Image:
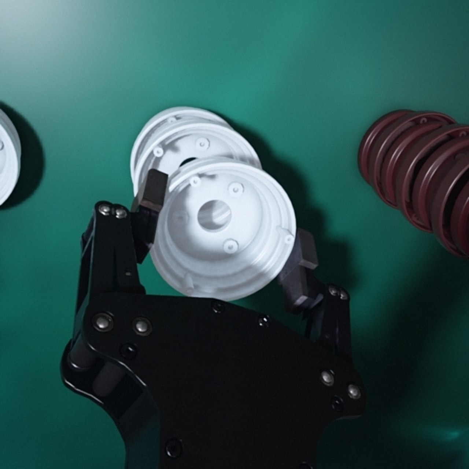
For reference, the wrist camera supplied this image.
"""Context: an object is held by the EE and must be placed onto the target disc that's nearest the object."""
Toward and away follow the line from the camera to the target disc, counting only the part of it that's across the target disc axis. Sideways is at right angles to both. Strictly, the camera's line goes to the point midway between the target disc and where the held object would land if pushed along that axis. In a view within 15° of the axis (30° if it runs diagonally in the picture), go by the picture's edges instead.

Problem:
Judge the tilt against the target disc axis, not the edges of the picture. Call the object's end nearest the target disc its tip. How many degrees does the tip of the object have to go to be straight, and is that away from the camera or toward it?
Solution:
5°, toward the camera

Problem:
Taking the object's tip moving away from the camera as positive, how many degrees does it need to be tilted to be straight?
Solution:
-5°

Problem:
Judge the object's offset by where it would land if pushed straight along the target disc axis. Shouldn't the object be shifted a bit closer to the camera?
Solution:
Yes
